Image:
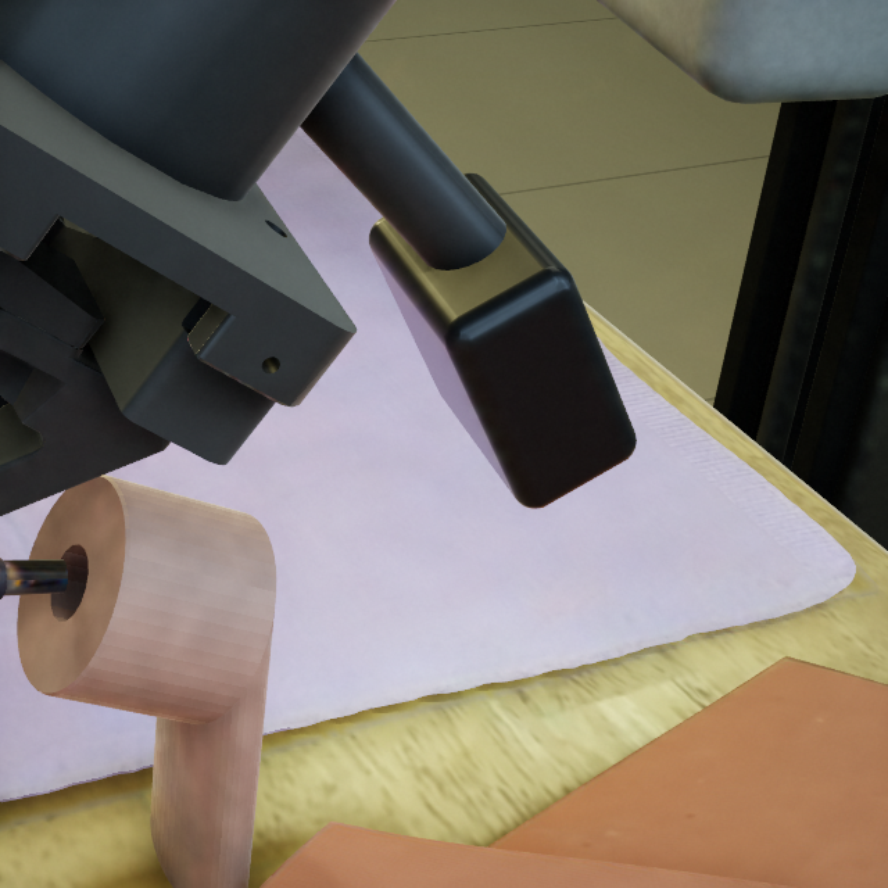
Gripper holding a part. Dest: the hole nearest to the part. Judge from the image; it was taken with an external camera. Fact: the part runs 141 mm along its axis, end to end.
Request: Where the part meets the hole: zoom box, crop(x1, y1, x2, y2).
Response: crop(0, 510, 160, 670)
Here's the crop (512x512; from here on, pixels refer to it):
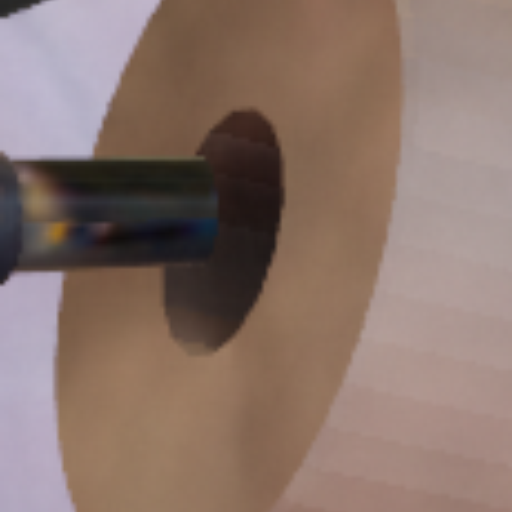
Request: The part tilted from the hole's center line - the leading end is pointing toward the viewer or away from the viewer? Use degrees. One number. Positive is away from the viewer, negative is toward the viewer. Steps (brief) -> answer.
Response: If it were straight, the part would be seen about 65° from end-on
It's seen about 74° from end-on
Its back end leans 74 - 65 = 9° away from the viewer, so its leading end points toward the viewer
Final answer: -9
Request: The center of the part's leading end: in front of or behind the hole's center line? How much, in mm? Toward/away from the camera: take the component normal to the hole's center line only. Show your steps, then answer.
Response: Leading end at (203, 210), hole at (222, 231)
Gap along the axis ≈ 2.5 mm
Pushed straight in, it lands at (247, 221)
Its miss has a component of 21.7 px toward the viewer
Scale that way ≈ 8.38 px/mm
Offset = 21.7 / 8.38 = 2.6 mm
Final answer: in front, 2.6 mm
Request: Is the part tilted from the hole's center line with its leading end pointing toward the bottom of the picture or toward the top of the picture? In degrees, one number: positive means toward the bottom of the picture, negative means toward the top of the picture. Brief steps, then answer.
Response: Leading end at (203, 210)
10 mm back along its center line: (10, 212)
If it were straight, that would be at (26, 169)
The difference has a component of 46.4 px toward the bottom of the picture
At about 19.89 px/mm, that's 46.4 / 19.89 = 2.3 mm
Its back end leans asin(2.3 / 10) = 13° that way, so its leading end points toward the top of the picture
Final answer: -13
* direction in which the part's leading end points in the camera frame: [0.89, 0.02, 0.45]
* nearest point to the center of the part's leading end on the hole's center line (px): (178, 221)
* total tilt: 16 degrees
